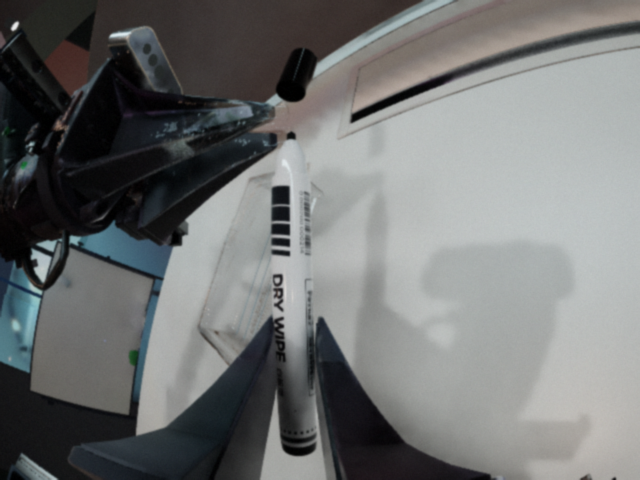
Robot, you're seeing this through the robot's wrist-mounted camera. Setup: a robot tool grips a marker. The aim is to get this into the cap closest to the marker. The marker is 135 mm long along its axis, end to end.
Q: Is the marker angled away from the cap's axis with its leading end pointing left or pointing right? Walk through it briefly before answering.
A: Leading end at [291, 131]
50 mm back along its center line: [291, 245]
If it were straight, that would be at [263, 237]
The difference has a component of 30.9 px right
At about 2.69 px/mm, that's 30.9 / 2.69 = 11.5 mm
Its back end leans asin(11.5 / 50) = 13° that way, so its leading end points left
Answer: Left

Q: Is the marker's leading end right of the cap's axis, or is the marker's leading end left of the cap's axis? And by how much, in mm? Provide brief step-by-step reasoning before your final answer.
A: Leading end at [291, 131], cap at [290, 91]
Gap along the axis ≈ 25.8 mm
Pushed straight in, it lands at [302, 93]
Its miss has a component of 12.2 px right
Scale that way ≈ 2.03 px/mm
Offset = 12.2 / 2.03 = 6.0 mm
Answer: Right, 6.0 mm

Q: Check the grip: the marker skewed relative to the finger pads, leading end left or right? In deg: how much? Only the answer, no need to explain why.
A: Left, 2 deg

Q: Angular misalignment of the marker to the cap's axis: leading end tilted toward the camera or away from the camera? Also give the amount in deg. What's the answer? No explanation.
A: Toward, 7 deg

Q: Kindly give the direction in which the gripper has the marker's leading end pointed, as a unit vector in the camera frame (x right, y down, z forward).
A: [-0.03, -0.99, 0.16]

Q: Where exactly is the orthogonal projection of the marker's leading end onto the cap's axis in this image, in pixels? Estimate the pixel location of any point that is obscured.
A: [277, 128]

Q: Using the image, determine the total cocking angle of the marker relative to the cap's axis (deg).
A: 15 deg
